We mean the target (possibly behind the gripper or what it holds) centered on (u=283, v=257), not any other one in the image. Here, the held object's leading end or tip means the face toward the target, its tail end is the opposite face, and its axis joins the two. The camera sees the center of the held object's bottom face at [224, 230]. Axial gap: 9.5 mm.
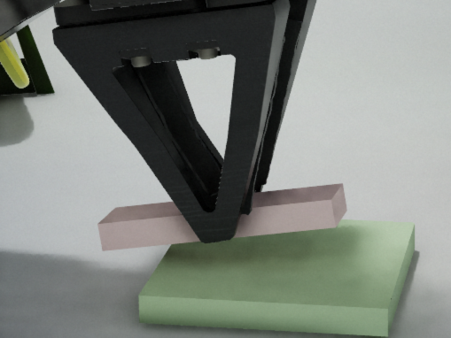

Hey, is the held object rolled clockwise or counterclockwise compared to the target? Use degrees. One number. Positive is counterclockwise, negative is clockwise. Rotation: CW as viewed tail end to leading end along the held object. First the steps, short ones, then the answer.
Across its leading end, its midline runs from [111, 242] to [341, 218]
Matched to the target, that would run from [110, 243] to [342, 217]
So it's rolled about 2° clockwise
Answer: -2
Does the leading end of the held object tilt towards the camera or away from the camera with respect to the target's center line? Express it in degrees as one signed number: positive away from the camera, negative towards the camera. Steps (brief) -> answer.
Leading end at [224, 230]
10 mm back along its center line: [219, 200]
If it were straight, that would be at [224, 200]
The difference has a component of 1.0 px away from the camera
At about 1.04 px/mm, that's 1.0 / 1.04 = 1.0 mm
Its tail end leans asin(1.0 / 10) = 6° that way, so its leading end points towards the camera
Answer: -6
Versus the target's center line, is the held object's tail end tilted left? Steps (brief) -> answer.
Leading end at [224, 230]
10 mm back along its center line: [219, 200]
If it were straight, that would be at [224, 200]
The difference has a component of 4.7 px left
At about 3.18 px/mm, that's 4.7 / 3.18 = 1.5 mm
Its tail end leans asin(1.5 / 10) = 9° that way, so its leading end points right
Answer: yes
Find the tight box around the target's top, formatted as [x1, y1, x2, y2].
[136, 211, 416, 309]
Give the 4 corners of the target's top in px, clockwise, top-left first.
[190, 211], [416, 222], [389, 309], [136, 295]
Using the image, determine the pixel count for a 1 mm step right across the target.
3.1
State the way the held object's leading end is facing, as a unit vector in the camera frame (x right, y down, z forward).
[0.16, 0.97, 0.20]
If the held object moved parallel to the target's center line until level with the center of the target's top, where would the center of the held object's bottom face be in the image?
[225, 258]
